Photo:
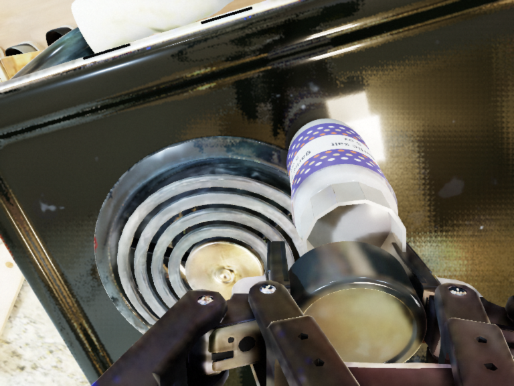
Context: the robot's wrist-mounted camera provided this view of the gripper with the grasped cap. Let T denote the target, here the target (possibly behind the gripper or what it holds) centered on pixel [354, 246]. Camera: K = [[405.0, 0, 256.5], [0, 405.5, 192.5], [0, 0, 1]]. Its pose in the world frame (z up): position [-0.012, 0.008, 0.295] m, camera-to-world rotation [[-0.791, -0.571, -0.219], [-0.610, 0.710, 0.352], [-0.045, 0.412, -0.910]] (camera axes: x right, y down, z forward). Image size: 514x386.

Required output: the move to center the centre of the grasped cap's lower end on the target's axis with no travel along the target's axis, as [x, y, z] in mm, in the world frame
[3.6, -12.2, 0.0]
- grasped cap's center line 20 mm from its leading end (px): [354, 331]
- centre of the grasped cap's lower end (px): [343, 289]
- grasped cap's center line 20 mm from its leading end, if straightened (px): [353, 328]
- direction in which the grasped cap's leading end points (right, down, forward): [0.02, -0.47, 0.88]
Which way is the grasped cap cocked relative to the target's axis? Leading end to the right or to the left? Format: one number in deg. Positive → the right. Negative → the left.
-1
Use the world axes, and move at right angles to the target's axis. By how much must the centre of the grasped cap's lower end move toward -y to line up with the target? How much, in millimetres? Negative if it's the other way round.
+12.2
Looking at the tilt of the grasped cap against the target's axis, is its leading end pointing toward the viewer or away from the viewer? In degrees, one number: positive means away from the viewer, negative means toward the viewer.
-4
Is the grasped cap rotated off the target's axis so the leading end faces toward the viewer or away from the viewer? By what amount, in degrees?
toward, 4°
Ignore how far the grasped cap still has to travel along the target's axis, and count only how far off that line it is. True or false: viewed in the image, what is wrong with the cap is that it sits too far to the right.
False
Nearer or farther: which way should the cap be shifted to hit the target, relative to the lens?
Nearer
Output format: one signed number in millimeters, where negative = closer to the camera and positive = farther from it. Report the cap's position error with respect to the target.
9.8
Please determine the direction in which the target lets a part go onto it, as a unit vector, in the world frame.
[0.00, 0.00, -1.00]
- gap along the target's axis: 10.9 mm
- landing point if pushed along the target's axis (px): [339, 271]
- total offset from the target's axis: 12.7 mm
